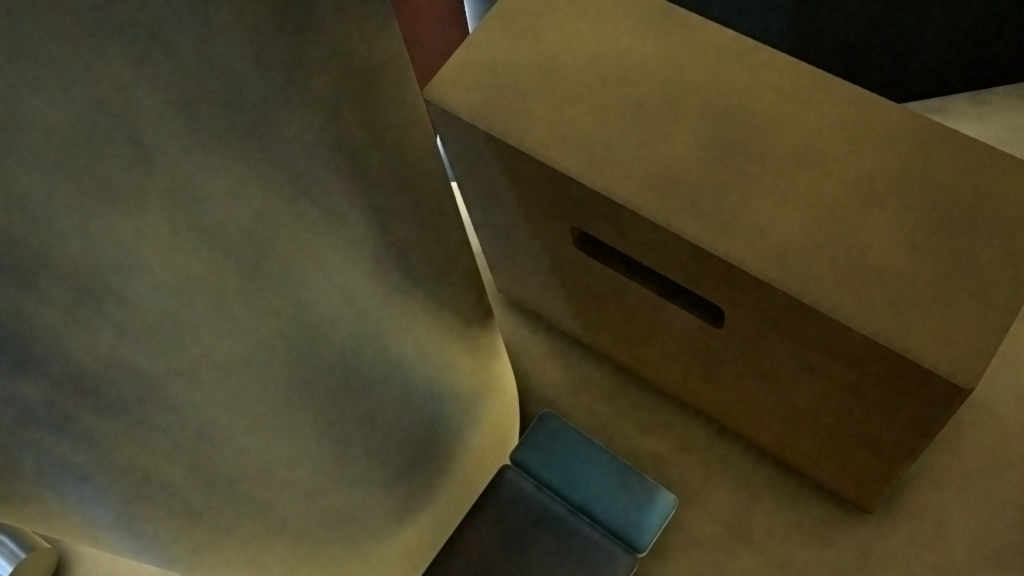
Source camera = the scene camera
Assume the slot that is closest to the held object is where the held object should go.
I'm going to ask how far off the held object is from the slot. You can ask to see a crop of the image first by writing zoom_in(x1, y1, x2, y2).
zoom_in(450, 96, 930, 576)
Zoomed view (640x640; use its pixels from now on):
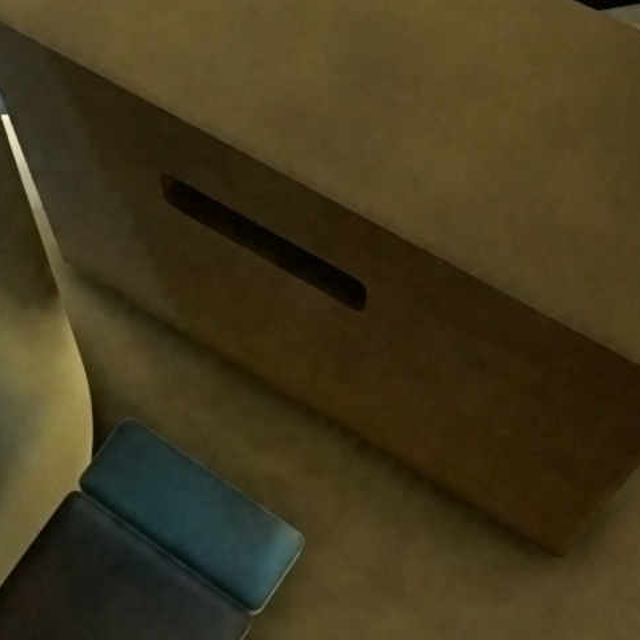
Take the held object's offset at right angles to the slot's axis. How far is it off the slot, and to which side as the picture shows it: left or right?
11.2 mm to the right
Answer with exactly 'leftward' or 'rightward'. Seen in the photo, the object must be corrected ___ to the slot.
leftward
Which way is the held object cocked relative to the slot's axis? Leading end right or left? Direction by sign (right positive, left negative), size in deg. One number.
1
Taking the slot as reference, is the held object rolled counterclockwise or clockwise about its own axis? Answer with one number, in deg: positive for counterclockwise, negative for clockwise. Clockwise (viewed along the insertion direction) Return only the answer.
-6
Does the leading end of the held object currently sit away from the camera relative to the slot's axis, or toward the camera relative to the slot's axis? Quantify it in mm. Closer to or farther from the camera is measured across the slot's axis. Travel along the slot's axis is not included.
away, 14.4 mm
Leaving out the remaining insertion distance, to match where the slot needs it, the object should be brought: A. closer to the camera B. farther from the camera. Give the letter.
A
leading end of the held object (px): x=215, y=477
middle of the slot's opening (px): x=260, y=241
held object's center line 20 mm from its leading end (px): x=116, y=619
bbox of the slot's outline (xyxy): [158, 168, 367, 315]
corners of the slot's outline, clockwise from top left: x=158, y=168, x=367, y=285, x=363, y=315, x=165, y=202
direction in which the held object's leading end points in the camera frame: [0.59, -0.77, 0.25]
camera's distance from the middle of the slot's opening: 15.4 cm
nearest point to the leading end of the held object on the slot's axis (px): x=148, y=399
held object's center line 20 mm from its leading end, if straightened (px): x=118, y=620
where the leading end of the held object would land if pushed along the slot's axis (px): x=316, y=328
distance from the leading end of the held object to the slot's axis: 18.2 mm
